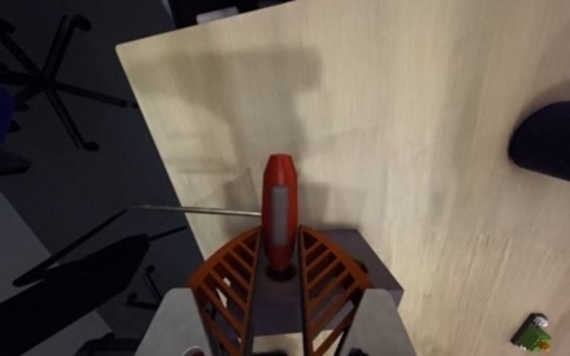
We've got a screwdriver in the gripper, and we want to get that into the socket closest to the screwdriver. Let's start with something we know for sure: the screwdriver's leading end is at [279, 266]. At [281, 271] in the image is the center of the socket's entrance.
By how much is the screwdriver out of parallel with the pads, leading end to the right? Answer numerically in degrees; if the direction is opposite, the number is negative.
-2
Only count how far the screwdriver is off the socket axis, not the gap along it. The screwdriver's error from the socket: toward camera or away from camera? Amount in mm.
Toward camera, 8.7 mm.
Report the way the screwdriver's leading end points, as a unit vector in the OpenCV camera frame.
[-0.02, 0.95, 0.32]
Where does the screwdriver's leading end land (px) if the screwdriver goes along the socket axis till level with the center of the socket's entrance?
[278, 280]
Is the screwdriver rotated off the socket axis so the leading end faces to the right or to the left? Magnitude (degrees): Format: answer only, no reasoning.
1 degree right
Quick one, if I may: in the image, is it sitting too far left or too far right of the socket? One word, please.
left
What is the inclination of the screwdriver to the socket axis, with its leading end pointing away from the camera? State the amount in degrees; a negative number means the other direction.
-1
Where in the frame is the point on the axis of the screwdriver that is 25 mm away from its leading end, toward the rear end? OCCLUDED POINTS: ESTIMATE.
[279, 238]
